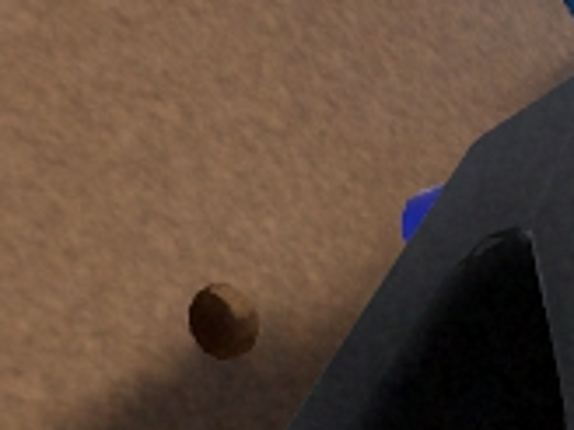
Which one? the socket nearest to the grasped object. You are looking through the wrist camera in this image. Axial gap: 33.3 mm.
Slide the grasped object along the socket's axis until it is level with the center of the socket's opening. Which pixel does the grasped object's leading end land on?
(209, 330)
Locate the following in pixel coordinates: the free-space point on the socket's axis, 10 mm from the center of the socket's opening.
(281, 295)
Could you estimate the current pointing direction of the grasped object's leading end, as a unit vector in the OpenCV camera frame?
[-0.66, 0.19, 0.72]
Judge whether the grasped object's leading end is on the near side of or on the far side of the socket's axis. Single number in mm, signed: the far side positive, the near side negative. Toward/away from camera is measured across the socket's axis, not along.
-2.0
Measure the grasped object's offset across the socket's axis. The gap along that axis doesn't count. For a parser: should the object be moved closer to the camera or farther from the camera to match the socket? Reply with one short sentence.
It should be moved farther from the camera.
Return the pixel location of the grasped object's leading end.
(431, 228)
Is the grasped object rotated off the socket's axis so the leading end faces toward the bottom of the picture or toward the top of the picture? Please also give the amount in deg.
5.1° up
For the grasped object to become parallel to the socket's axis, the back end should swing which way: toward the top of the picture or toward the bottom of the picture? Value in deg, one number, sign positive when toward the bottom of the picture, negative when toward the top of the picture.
-5.1
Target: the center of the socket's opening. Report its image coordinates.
(224, 321)
